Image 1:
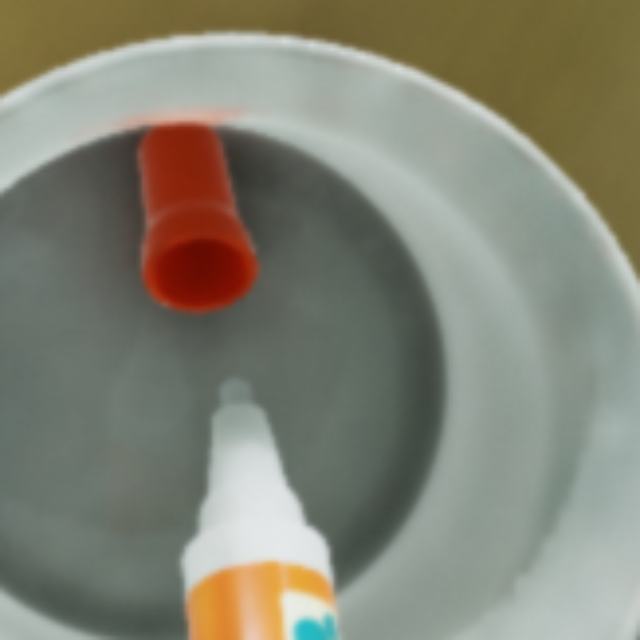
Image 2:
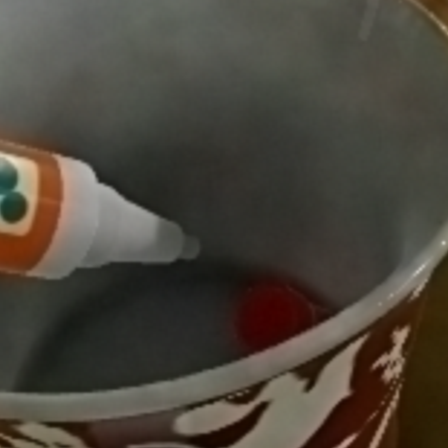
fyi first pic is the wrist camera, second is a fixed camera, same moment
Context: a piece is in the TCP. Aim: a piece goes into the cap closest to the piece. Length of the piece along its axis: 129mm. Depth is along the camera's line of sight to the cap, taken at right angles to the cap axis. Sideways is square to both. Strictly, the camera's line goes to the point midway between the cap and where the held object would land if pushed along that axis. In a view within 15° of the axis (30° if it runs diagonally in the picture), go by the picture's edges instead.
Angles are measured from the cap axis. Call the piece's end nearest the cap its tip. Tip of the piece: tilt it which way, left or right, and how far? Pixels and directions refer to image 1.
2° to the left

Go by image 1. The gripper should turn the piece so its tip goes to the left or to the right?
So the tip goes to the left.

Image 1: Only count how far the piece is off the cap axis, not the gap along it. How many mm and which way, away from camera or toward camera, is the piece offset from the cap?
8.7 mm toward the camera.

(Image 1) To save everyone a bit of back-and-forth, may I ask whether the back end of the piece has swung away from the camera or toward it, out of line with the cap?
Away

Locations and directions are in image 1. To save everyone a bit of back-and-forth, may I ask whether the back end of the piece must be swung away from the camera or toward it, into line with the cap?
Toward

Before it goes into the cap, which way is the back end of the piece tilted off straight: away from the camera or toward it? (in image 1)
The back end is tilted 6° away from the camera.

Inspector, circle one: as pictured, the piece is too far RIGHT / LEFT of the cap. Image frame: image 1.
Right
